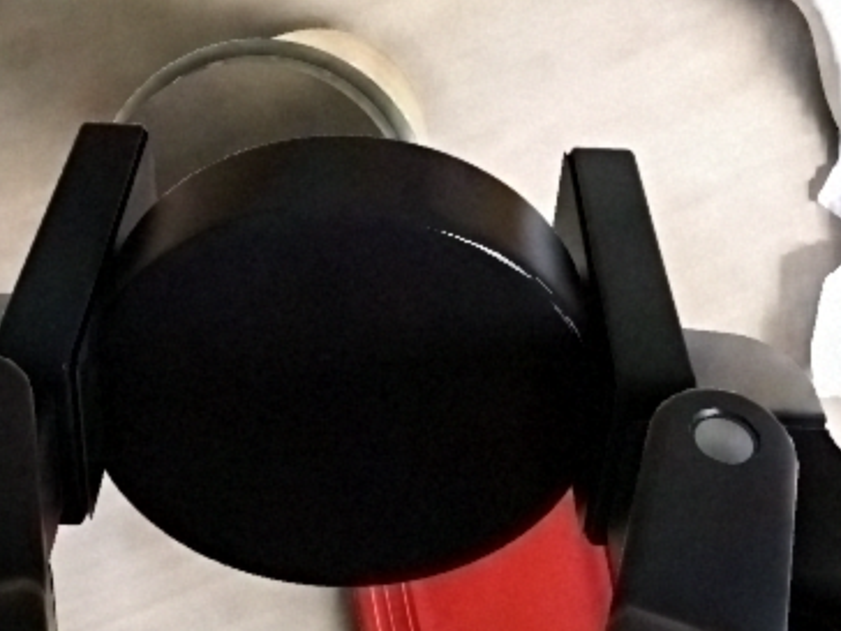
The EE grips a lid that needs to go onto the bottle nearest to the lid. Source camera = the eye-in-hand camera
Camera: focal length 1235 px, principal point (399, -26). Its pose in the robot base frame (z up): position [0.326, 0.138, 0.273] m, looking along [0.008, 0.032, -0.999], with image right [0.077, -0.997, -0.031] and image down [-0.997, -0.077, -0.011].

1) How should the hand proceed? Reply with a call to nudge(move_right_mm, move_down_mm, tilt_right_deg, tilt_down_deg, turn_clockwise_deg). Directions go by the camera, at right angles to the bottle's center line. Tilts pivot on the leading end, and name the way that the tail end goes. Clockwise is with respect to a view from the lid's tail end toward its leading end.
nudge(-16.5, -3.0, -2, -28, 0)
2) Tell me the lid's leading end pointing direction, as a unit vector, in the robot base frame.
[0.46, 0.06, -0.89]
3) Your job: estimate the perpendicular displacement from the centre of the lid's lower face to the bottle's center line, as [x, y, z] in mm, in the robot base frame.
[1.7, 16.7, 0.0]
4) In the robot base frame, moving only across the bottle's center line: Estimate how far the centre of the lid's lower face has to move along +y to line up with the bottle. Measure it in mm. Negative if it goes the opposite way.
+17
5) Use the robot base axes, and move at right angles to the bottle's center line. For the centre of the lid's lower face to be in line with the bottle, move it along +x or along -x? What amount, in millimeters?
+x, 2 mm
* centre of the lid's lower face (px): (346, 333)
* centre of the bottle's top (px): (249, 225)
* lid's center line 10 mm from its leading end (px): (342, 407)
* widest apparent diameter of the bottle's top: 328 px
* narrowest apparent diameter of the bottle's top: 318 px
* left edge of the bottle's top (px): (87, 224)
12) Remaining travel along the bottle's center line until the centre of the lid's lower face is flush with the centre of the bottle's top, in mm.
Unclear when looking along the axis: roughly 28 to 46 mm. A look from the side would help.
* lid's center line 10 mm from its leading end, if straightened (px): (338, 362)
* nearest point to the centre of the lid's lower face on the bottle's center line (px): (188, 303)
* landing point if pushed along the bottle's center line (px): (368, 247)
